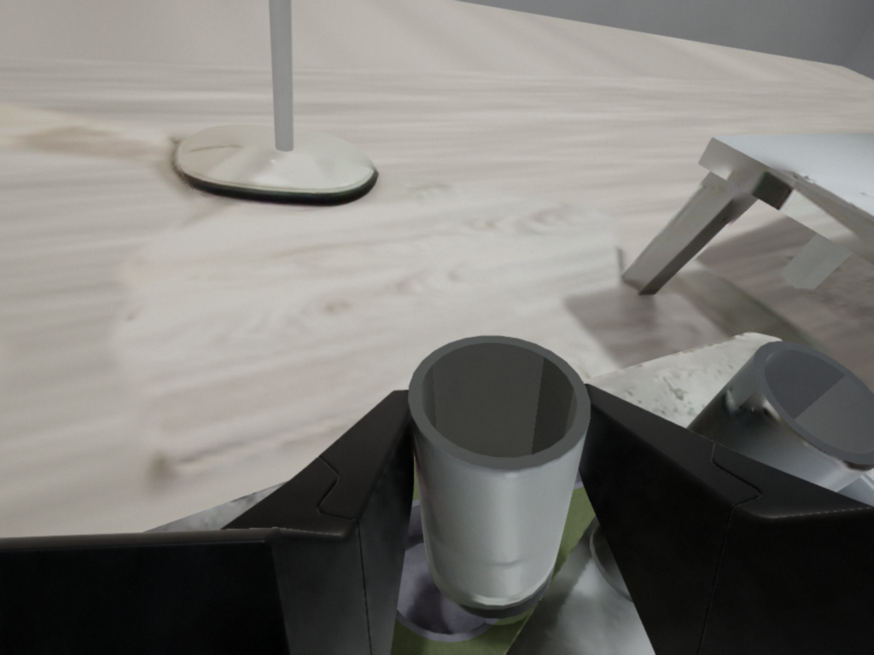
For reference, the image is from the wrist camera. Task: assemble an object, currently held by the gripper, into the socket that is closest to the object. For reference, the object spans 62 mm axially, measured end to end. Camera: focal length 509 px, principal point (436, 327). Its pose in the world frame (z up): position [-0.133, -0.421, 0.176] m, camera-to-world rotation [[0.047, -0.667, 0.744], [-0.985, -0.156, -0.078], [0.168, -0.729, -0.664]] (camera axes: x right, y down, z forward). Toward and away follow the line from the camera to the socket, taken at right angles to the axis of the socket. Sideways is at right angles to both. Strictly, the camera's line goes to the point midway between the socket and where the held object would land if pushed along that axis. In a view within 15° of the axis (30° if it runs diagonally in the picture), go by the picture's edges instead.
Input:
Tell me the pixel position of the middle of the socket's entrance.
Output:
(442, 562)
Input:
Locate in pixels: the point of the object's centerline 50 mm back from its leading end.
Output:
(495, 434)
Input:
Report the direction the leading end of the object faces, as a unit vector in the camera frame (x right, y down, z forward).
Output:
[0.04, 0.76, 0.65]
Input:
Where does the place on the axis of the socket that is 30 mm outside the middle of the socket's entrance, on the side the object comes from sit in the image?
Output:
(464, 509)
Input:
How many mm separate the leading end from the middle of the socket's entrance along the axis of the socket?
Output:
8 mm
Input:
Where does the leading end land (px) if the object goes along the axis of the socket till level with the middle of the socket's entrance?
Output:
(481, 564)
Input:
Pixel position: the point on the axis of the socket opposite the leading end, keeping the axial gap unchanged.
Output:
(447, 549)
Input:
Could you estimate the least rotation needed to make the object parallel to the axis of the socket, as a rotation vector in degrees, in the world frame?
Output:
[12, -1, 0]
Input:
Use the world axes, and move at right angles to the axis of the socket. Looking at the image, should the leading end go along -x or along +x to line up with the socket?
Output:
-x
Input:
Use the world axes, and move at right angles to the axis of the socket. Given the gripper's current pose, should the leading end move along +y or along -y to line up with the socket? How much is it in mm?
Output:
+y, 11 mm
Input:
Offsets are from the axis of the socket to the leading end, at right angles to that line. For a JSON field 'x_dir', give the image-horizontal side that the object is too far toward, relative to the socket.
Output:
right
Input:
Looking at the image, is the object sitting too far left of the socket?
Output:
No
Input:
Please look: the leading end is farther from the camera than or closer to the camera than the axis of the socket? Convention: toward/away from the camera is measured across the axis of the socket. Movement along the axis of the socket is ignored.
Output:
farther
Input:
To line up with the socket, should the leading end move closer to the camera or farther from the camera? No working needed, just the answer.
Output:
closer
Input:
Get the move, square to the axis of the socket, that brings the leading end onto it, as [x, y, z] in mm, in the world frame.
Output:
[-0.8, 11.1, 0.0]
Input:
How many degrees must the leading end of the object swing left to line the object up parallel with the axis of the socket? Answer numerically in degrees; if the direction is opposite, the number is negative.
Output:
11.6
